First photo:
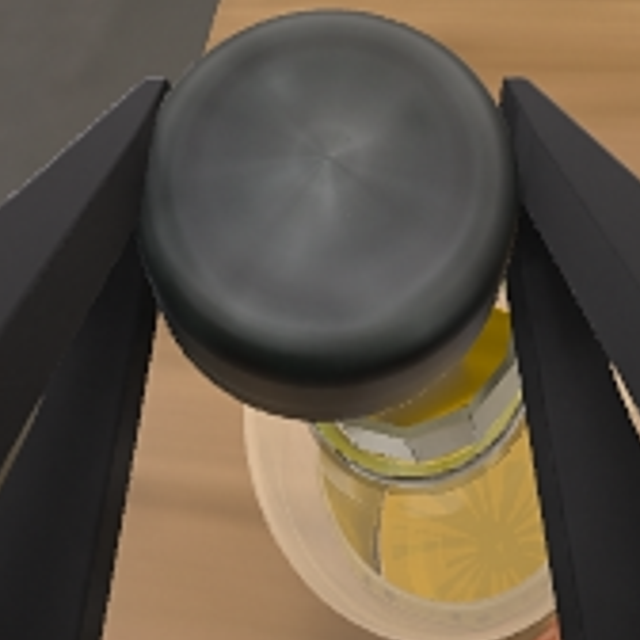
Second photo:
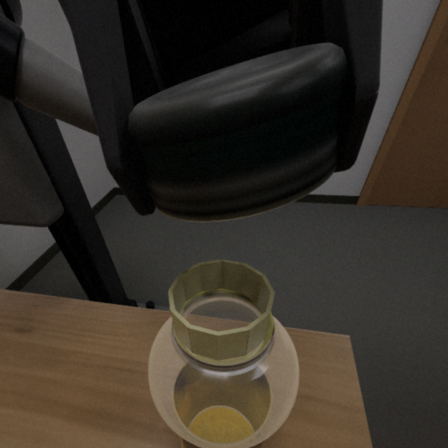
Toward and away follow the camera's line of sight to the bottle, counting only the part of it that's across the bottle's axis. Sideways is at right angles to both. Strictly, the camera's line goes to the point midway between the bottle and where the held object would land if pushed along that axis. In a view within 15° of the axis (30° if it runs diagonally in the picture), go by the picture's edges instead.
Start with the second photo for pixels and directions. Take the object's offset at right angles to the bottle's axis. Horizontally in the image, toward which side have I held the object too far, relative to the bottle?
The right.
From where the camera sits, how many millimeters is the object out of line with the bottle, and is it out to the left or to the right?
4.1 mm, to the right
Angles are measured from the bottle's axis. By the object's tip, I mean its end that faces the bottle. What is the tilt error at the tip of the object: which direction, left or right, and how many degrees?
Right, 10°
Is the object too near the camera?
No
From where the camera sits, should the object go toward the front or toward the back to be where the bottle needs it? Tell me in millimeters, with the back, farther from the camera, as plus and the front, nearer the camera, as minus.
-3.0 mm
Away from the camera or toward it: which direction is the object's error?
Away from the camera.
